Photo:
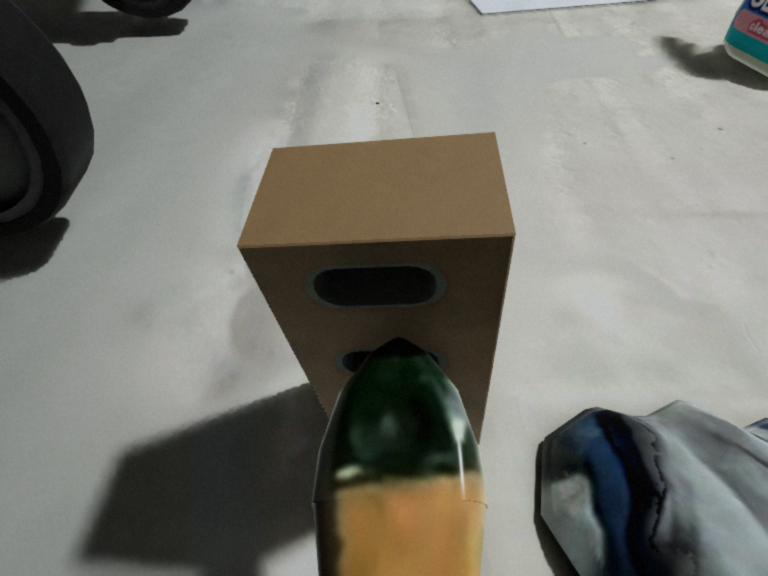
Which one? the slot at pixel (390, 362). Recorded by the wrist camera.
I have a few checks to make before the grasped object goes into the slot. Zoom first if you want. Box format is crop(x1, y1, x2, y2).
crop(210, 106, 680, 576)
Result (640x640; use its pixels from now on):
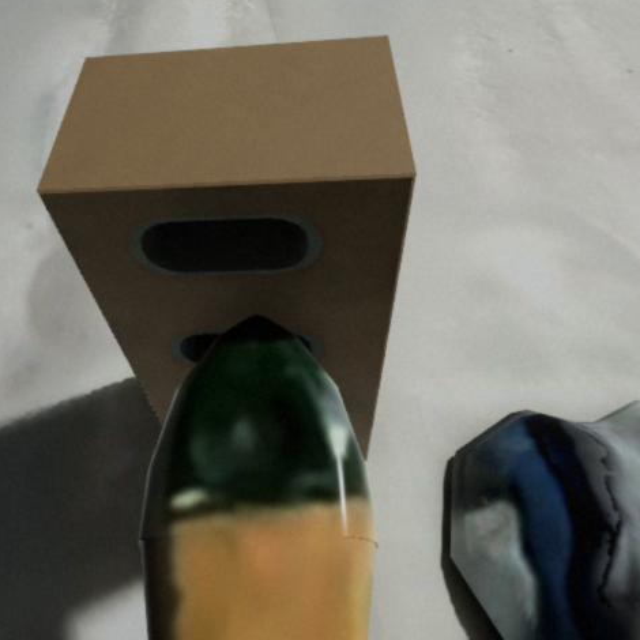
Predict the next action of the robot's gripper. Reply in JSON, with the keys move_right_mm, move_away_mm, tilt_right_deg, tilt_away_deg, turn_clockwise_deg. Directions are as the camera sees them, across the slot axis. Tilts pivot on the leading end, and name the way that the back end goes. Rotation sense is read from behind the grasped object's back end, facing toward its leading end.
{"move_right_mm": -2.3, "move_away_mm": 19.9, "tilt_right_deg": -1, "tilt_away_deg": -1, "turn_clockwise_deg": 0}
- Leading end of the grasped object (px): (257, 320)
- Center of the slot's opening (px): (245, 349)
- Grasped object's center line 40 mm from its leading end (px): (256, 537)
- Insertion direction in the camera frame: [0.05, -0.78, 0.63]
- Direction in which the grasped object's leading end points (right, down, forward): [0.02, -0.79, 0.62]
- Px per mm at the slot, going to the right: 4.3
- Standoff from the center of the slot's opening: 4.2 mm
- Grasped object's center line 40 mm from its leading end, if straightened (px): (250, 536)
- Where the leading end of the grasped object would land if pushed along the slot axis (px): (257, 302)
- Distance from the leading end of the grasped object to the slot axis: 20.0 mm
